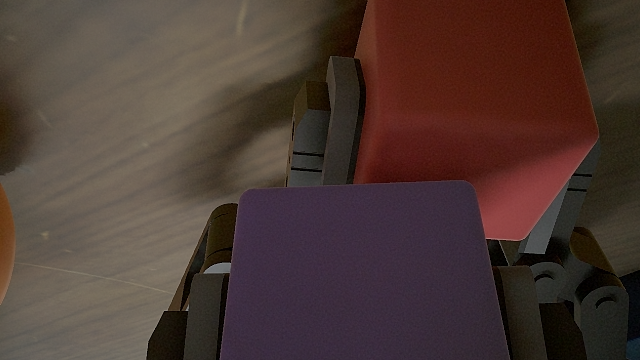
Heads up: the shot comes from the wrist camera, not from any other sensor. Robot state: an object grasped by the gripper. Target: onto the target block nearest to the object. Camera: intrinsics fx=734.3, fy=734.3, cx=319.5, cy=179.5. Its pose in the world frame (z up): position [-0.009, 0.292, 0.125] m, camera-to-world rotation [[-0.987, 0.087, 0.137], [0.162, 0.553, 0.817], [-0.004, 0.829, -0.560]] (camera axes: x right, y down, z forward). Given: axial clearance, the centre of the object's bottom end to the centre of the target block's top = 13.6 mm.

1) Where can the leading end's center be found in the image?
(358, 253)

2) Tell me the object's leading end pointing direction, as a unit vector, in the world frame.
[0.03, 0.19, -0.98]

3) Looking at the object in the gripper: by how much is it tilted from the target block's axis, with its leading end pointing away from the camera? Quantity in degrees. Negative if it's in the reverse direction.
11

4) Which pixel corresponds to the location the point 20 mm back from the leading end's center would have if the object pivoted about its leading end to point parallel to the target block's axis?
(361, 353)

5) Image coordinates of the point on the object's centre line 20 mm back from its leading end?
(362, 342)

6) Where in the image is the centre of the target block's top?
(464, 191)

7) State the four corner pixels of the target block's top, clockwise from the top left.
(385, 121), (603, 138), (526, 244), (351, 234)

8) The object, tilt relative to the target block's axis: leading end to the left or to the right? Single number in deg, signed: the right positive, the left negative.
-1

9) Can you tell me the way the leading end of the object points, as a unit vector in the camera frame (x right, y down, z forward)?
[0.01, -0.70, 0.71]

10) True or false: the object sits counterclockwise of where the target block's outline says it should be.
True.

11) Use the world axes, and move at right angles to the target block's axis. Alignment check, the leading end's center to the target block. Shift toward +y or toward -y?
+y

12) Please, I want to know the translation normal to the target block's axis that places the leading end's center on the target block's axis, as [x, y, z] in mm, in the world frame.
[-21.6, 2.0, 0.0]

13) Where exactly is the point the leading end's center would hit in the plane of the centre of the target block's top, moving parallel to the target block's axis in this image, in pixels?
(357, 194)
